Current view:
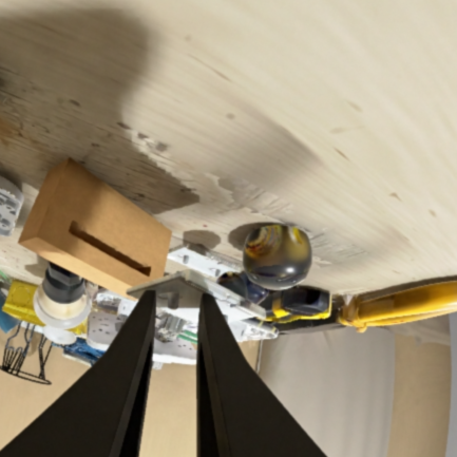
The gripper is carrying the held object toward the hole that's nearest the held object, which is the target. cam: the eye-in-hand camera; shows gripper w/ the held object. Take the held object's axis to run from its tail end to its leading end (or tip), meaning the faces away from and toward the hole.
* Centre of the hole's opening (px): (113, 251)
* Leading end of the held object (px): (170, 311)
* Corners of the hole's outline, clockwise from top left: (72, 219), (151, 266), (149, 277), (67, 231)
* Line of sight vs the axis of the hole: 40°
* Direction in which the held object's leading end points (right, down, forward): [-0.73, 0.37, 0.58]
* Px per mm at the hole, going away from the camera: 1.8
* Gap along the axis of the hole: 2.93 cm
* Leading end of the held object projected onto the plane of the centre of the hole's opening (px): (118, 310)
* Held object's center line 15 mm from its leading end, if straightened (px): (205, 310)
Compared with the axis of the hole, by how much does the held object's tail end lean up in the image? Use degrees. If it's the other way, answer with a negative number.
9
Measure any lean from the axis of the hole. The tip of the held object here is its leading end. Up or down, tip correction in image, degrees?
Up 9°
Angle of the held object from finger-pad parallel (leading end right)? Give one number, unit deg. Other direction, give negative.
-47
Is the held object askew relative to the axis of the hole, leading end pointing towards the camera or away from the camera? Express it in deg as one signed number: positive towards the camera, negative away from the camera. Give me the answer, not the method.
0
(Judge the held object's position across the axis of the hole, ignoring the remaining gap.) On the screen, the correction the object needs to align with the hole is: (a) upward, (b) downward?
(a) upward
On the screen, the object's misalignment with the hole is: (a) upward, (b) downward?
(b) downward
